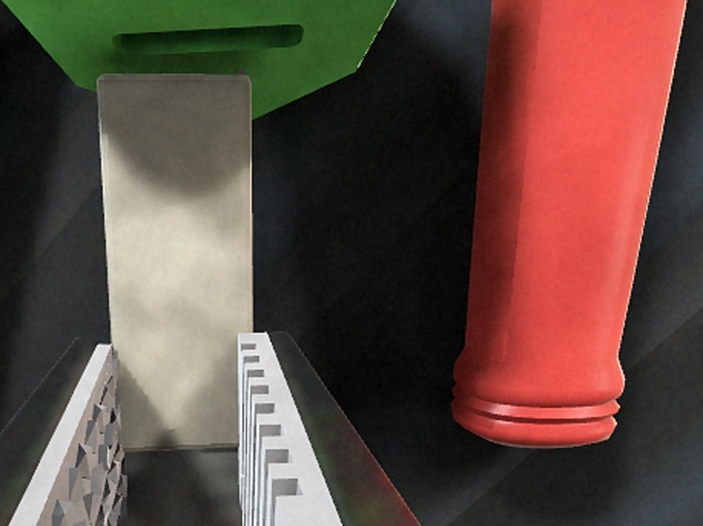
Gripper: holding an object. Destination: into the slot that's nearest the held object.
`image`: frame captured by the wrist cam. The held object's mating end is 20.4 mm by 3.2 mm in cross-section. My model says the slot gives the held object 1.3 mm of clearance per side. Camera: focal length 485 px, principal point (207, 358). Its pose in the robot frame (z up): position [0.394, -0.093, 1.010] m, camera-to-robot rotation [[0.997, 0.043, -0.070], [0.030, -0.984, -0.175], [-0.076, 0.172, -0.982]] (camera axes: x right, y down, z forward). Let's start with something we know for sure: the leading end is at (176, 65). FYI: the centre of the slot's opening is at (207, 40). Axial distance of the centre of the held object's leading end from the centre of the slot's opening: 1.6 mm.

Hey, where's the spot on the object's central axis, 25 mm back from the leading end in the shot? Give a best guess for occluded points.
(178, 264)
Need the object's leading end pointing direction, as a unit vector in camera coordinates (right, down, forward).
[0.00, -0.99, -0.17]
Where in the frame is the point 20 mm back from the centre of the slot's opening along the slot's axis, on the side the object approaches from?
(210, 211)
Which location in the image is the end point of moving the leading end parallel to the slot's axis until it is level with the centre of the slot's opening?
(176, 52)
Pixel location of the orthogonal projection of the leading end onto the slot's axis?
(207, 54)
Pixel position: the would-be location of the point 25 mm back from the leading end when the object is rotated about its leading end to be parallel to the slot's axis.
(182, 264)
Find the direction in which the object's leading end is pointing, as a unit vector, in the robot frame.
[-0.03, 1.00, -0.01]
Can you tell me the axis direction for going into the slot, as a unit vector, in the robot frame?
[-0.05, 1.00, 0.00]
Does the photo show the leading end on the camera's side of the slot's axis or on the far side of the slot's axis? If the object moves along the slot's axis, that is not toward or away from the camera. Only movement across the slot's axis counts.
Far side
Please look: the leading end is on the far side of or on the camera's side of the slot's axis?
Far side
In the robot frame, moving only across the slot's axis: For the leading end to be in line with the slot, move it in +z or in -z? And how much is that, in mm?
2.6 mm +z
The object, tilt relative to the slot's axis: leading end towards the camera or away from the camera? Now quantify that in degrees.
0°
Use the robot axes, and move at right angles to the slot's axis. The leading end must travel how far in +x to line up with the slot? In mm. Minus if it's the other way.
4.1
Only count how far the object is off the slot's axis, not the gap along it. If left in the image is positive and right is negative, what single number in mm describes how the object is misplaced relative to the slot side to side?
+3.9 mm
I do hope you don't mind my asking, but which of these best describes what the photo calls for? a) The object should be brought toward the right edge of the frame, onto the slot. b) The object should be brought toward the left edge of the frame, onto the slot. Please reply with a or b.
a
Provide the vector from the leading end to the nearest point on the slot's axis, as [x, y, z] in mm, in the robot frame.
[4.1, 0.2, 2.6]
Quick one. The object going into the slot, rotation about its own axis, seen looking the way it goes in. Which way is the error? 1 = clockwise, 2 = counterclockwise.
1
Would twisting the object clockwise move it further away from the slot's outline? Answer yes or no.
Yes
